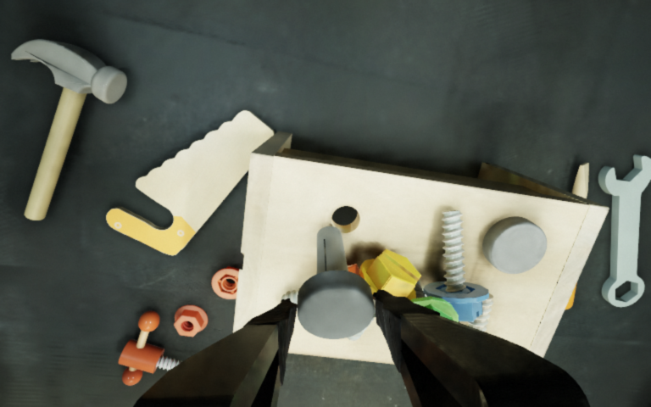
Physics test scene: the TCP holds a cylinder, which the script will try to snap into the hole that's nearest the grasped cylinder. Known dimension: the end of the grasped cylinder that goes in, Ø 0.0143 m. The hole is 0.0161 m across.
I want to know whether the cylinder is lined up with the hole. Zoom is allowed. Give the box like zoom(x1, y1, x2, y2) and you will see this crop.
zoom(280, 150, 420, 290)
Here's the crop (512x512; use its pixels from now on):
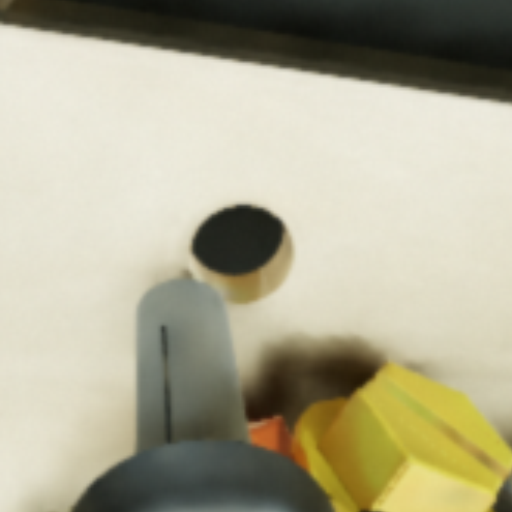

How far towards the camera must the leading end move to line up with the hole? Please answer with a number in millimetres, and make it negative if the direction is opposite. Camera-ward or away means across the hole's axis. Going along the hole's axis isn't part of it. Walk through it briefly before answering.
Leading end at (181, 314), hole at (241, 254)
Gap along the axis ≈ 4.8 mm
Pushed straight in, it lands at (179, 302)
Its miss has a component of 35.2 px further from the camera
Scale that way ≈ 6.02 px/mm
Offset = 35.2 / 6.02 = 5.8 mm
So: 5.8

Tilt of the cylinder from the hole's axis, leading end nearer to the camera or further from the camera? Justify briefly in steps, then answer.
Leading end at (181, 314)
30 mm back along its center line: (193, 452)
If it were straight, that would be at (192, 408)
The difference has a component of 46.4 px further from the camera
At about 6.89 px/mm, that's 46.4 / 6.89 = 6.7 mm
Its tail end leans asin(6.7 / 30) = 13° that way, so its leading end points nearer to the camera
So: Nearer
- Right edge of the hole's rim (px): (293, 244)
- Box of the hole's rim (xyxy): [188, 204, 293, 303]
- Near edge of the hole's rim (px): (232, 205)
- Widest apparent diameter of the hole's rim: 106 px
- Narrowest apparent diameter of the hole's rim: 97 px
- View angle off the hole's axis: 21°
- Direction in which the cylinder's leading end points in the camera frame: [-0.04, -0.52, 0.86]
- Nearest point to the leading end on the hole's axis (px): (244, 266)
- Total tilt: 13°
